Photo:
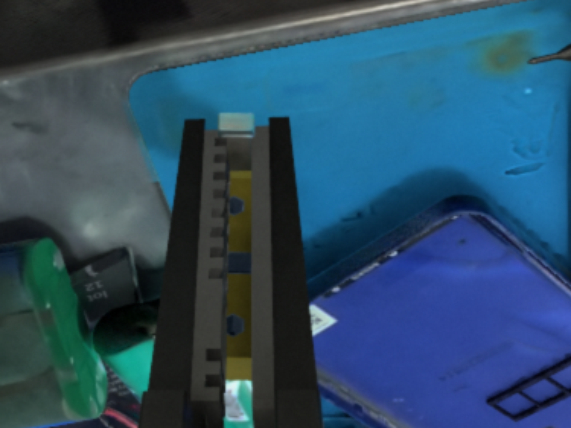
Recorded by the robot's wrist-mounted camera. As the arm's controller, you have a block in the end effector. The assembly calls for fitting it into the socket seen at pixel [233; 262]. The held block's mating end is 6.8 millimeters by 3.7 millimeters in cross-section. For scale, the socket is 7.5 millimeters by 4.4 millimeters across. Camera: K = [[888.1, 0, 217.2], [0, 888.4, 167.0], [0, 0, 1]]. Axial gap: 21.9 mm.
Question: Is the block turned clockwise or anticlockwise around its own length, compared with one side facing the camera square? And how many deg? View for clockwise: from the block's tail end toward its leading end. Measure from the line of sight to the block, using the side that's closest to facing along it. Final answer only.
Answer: 1° anticlockwise
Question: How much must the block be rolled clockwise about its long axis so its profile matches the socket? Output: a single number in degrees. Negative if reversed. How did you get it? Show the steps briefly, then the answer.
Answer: Across its leading end, its midline runs from [221, 163] to [256, 164]
Matched to the socket, that would run from [221, 163] to [256, 164]
So it's rolled about 0°
Answer: 0
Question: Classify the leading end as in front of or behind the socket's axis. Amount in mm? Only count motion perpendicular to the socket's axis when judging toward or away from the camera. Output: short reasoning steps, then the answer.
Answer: Leading end at [239, 164], socket at [233, 262]
Gap along the axis ≈ 21.9 mm
Pushed straight in, it lands at [235, 226]
Its miss has a component of 36.6 px away from the viewer
Scale that way ≈ 4.36 px/mm
Offset = 36.6 / 4.36 = 8.4 mm
Answer: 8.4 mm behind
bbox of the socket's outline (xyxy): [214, 252, 252, 273]
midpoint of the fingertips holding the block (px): [238, 147]
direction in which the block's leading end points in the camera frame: [0.00, 0.57, 0.82]
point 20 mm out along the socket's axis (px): [236, 208]
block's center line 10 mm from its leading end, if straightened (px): [240, 130]
